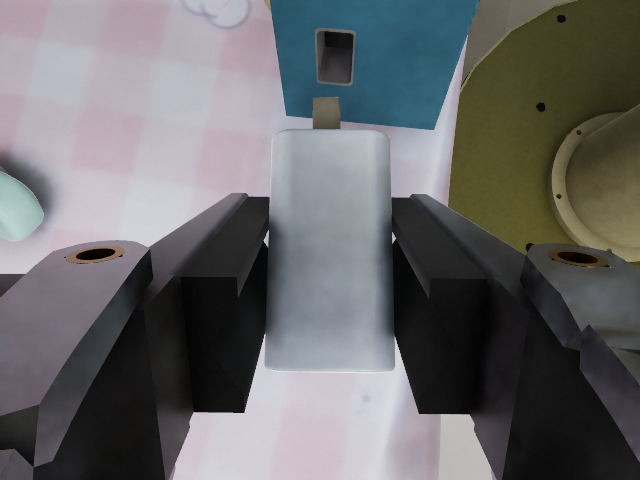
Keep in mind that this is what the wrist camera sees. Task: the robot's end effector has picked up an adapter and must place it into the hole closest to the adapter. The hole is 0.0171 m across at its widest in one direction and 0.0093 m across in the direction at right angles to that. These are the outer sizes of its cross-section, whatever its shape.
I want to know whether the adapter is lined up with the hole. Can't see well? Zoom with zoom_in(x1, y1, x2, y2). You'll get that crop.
zoom_in(190, 0, 520, 330)
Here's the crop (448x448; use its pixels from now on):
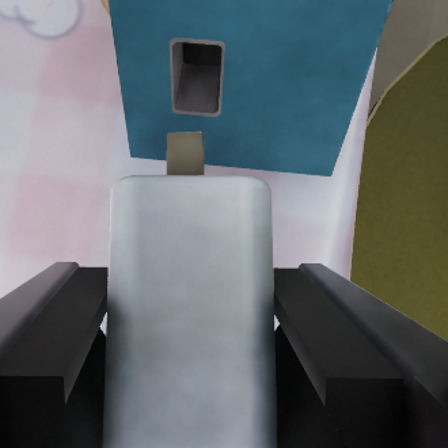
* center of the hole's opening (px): [196, 80]
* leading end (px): [186, 149]
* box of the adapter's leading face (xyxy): [166, 129, 204, 166]
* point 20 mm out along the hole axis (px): [183, 162]
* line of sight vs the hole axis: 44°
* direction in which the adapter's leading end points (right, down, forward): [0.01, -0.98, 0.18]
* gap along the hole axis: 12.4 mm
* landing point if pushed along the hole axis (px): [194, 100]

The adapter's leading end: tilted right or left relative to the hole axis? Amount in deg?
left, 8°

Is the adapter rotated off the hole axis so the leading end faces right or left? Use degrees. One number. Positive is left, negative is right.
8

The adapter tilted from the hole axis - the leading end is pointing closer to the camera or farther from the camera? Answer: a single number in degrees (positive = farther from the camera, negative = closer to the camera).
-12

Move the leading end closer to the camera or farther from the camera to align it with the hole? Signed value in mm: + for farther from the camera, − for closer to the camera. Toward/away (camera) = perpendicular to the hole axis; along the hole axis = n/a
-5.5

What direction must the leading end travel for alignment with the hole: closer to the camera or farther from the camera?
closer

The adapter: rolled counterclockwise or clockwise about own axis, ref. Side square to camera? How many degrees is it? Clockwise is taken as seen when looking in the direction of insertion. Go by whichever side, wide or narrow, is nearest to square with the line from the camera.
counterclockwise, 2°

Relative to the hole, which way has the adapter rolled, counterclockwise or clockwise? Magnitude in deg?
counterclockwise, 1°
